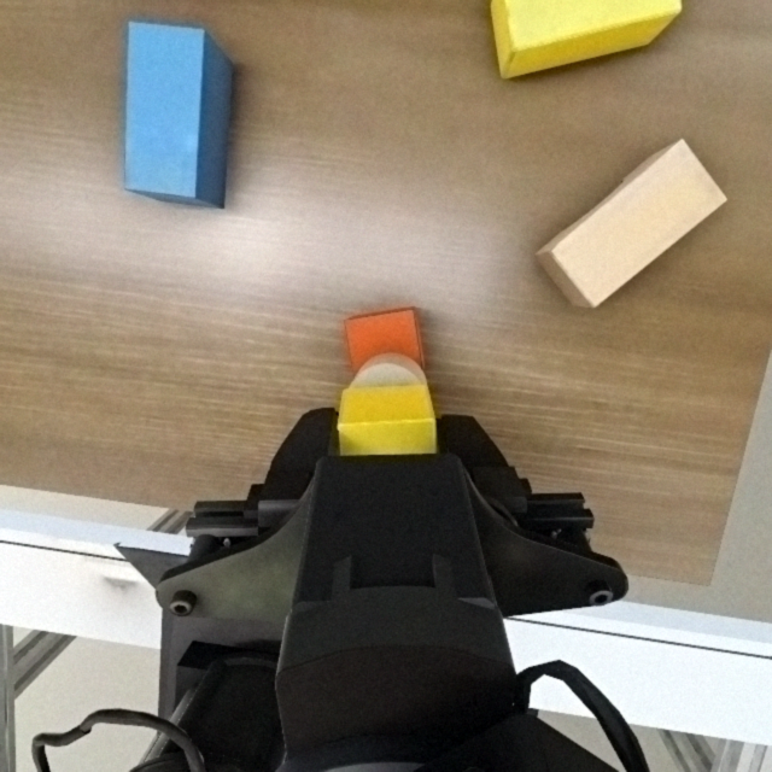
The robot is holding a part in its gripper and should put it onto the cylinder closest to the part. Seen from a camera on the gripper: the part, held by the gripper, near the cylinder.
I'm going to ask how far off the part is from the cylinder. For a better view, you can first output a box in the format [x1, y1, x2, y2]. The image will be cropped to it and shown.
[270, 310, 470, 510]
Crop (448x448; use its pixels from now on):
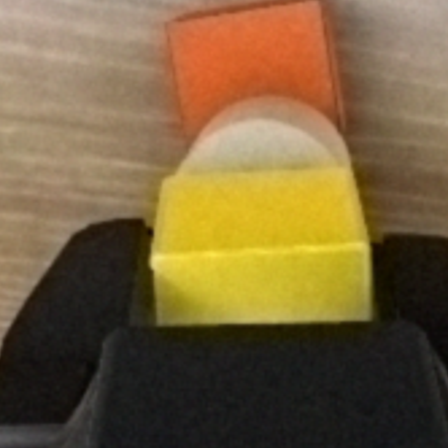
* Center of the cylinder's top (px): (259, 211)
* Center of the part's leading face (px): (261, 256)
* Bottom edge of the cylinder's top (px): (259, 301)
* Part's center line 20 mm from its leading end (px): (263, 315)
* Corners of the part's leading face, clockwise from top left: (161, 174), (352, 164), (357, 333), (175, 342)
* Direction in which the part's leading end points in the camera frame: [-0.01, -0.35, 0.94]
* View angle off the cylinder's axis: 13.4°
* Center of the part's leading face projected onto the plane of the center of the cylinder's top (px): (263, 249)
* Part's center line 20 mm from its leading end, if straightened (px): (252, 292)

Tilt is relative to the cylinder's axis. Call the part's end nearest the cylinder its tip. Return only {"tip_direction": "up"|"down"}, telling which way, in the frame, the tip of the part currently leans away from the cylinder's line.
{"tip_direction": "up"}

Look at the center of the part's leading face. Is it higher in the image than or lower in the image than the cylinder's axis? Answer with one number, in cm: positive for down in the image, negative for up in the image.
0.63
